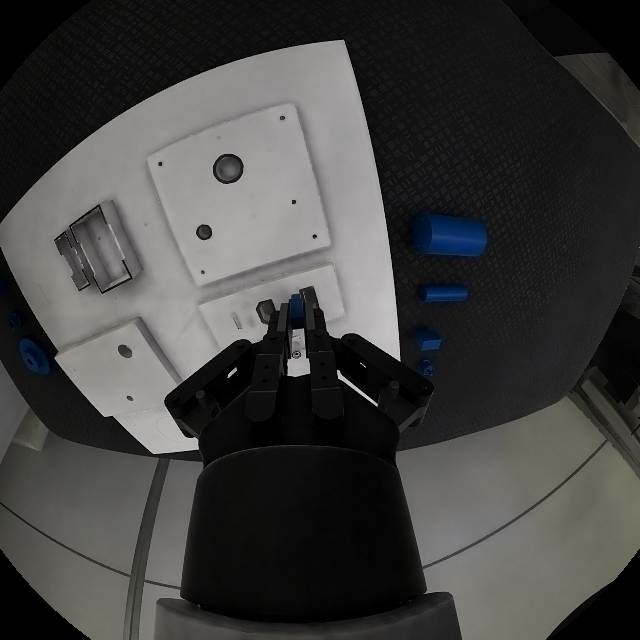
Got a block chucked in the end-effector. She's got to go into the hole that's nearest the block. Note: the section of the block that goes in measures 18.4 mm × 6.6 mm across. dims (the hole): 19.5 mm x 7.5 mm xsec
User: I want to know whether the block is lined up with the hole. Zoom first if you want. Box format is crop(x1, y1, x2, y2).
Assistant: crop(250, 240, 350, 340)
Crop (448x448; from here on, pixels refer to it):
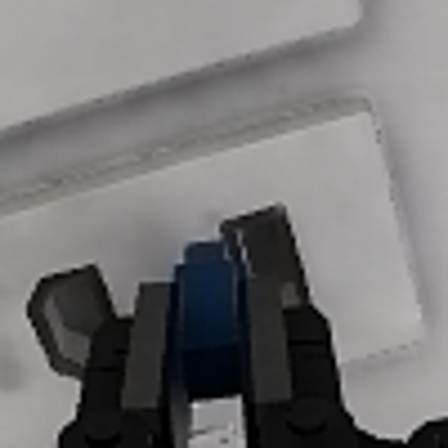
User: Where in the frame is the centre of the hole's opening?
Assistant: [268, 270]
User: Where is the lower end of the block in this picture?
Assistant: [214, 288]
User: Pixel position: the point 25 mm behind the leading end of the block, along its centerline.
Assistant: [212, 370]
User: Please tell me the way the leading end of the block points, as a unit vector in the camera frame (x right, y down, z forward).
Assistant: [-0.06, -0.55, 0.83]
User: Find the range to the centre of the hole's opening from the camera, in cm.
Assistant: 22.2 cm
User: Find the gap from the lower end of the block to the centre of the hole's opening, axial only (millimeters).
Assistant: 14.2 mm
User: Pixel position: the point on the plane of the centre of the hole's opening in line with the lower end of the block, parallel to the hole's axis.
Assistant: [208, 250]
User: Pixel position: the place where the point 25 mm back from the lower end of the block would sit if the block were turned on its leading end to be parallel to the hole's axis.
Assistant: [225, 367]
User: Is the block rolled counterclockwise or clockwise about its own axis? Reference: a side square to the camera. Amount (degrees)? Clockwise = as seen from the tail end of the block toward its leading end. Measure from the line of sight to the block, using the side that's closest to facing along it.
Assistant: Counterclockwise, 11°
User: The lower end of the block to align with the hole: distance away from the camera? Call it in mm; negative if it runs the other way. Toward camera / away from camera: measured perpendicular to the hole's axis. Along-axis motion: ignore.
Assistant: 6.3
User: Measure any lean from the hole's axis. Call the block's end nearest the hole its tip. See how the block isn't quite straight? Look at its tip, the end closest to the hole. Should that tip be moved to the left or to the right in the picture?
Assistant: Left
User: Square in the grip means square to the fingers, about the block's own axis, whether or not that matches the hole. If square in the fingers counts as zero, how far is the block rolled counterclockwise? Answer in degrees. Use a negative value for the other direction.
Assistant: 6
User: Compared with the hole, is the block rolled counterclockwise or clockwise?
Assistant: Clockwise
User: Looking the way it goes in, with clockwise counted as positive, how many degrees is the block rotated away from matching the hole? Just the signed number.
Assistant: +6
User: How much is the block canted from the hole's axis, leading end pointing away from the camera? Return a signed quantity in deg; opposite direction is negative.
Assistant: 0
